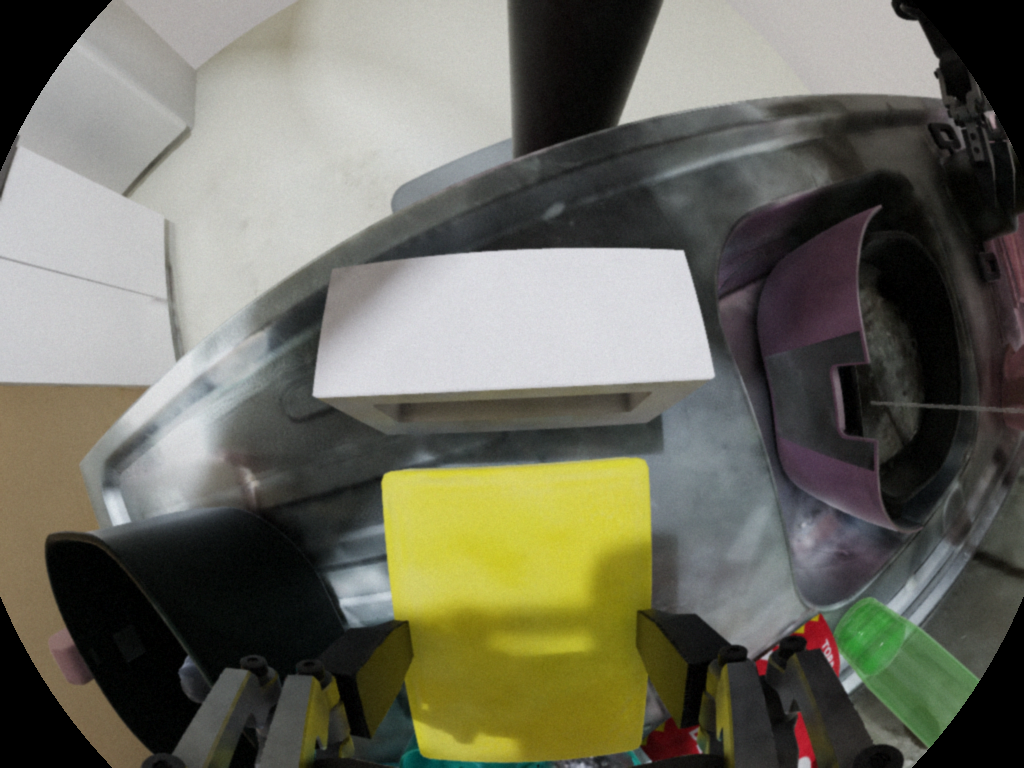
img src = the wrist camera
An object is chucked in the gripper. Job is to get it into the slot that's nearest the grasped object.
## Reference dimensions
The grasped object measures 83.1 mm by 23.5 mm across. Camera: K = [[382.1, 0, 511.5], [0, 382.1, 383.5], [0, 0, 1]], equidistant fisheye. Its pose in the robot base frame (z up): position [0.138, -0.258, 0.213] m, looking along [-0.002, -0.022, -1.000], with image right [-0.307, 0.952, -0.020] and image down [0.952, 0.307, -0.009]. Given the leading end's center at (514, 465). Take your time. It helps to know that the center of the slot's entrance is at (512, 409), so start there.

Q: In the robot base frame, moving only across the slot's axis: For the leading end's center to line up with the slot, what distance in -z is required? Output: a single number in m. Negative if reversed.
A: -0.0005

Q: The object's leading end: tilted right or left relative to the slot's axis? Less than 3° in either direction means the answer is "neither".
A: neither

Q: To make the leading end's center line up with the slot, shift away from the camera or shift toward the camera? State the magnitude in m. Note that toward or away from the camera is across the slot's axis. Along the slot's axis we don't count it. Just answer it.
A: 0.0005 m toward

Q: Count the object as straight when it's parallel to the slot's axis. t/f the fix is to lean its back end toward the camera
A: true

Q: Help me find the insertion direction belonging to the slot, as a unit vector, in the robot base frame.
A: [-0.90, -0.34, -0.28]

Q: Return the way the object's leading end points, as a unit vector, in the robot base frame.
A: [-0.92, -0.36, -0.16]

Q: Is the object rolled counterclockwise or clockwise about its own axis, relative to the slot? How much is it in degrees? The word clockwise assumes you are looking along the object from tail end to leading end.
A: 0.4° counterclockwise

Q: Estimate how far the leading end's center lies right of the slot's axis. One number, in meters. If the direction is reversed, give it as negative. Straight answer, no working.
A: -0.0003

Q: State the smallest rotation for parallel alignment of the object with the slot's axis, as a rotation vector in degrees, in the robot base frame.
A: [3, -7, -1]
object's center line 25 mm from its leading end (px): (518, 540)
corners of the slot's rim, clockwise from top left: (370, 404), (654, 391), (630, 412), (398, 422)
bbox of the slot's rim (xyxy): [370, 391, 654, 422]
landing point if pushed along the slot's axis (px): (511, 410)
